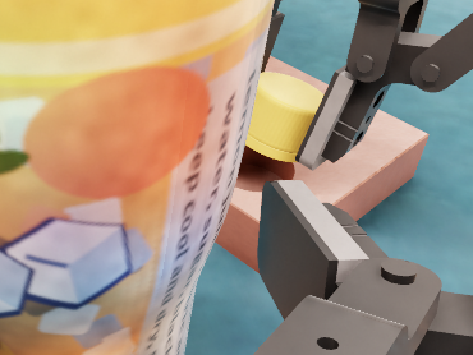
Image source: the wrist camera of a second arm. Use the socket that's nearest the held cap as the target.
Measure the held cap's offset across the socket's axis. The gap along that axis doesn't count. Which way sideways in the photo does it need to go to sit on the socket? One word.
left

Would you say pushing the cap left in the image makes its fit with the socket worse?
No

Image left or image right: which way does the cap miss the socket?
Image right

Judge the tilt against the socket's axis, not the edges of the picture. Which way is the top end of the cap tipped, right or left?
It's tipped right.

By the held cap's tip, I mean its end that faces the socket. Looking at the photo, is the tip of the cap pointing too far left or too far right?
It's pointing too far left.

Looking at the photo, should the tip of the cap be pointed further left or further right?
It should be pointed further right.

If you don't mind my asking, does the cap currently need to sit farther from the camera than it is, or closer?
farther

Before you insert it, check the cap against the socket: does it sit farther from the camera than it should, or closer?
Closer

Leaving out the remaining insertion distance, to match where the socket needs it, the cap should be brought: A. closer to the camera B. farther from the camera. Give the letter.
B

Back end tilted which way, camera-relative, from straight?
Away from the camera.

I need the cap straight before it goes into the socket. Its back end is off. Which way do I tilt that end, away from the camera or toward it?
Toward the camera.

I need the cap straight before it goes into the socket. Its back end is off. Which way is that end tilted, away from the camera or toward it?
Away from the camera.
